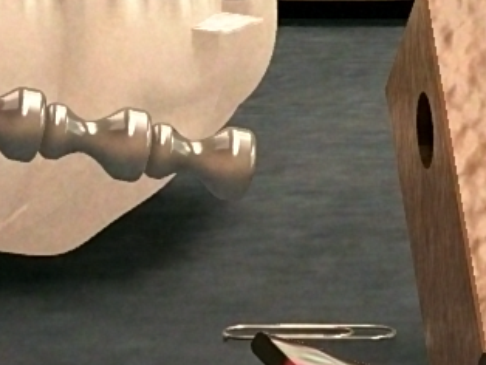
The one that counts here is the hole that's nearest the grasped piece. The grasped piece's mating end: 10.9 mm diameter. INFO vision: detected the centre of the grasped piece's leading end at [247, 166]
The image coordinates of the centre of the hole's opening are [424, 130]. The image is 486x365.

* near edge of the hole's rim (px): [433, 129]
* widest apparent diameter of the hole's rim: 78 px
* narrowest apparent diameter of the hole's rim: 17 px
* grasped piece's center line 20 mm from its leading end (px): [117, 143]
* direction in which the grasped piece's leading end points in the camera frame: [0.94, 0.17, 0.29]
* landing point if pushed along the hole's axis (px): [421, 156]

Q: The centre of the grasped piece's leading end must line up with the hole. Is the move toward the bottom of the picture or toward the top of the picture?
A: up

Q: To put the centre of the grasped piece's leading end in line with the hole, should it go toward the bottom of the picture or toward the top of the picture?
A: up

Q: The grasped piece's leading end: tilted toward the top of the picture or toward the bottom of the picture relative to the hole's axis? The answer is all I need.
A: down

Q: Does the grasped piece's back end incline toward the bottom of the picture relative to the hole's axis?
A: no

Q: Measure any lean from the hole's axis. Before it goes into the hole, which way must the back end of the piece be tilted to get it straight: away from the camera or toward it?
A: The back end must be tilted 4° away from the camera.

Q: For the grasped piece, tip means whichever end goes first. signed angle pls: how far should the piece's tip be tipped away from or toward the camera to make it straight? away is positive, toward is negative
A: -4°

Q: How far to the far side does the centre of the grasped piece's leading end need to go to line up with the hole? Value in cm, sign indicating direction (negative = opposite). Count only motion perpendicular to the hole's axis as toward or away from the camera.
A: -0.32

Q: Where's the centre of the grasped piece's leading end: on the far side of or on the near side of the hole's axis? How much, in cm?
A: 0.32 cm to the far side
